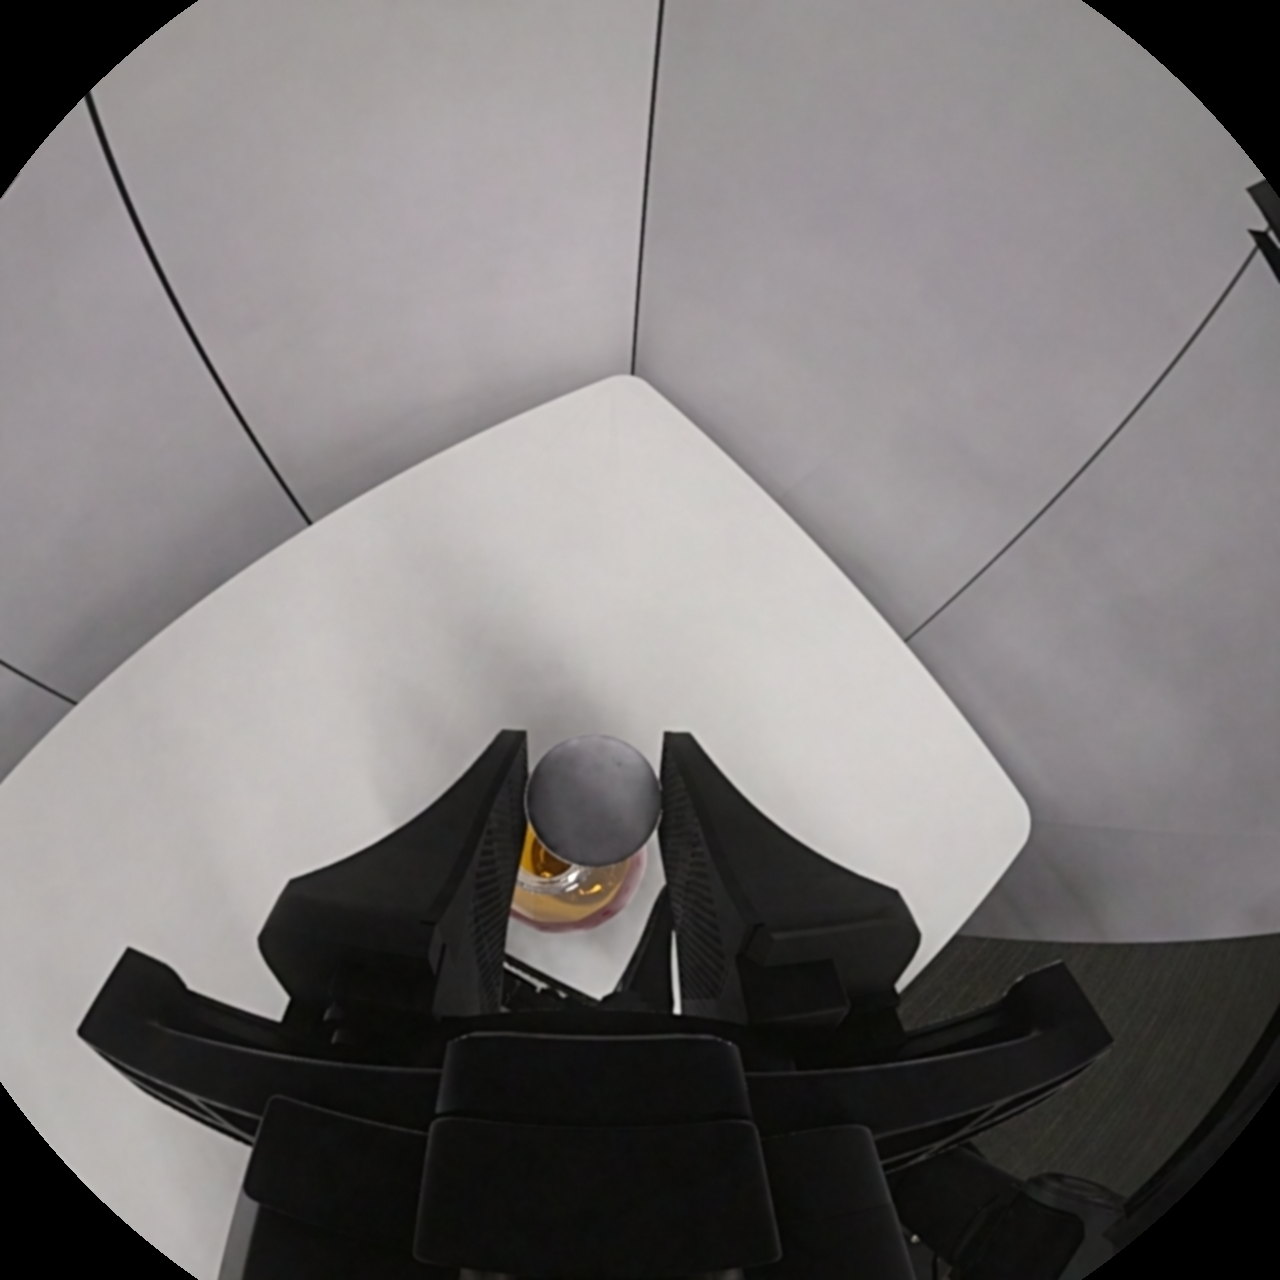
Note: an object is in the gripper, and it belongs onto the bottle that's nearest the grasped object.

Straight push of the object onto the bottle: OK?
No. Shift the object 15 mm to the left and 8 mm toward the bottom of the picture. Then slide it straight on.
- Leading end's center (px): [594, 805]
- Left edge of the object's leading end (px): [532, 803]
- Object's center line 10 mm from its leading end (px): [593, 800]
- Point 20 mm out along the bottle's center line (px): [528, 833]
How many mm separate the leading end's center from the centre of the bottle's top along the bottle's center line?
Unclear from nearly end-on: probably 0 to 16 mm. A look from the side would help.
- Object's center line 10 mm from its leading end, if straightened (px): [594, 800]
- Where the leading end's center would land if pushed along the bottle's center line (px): [596, 811]
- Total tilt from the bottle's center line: 0.5 deg
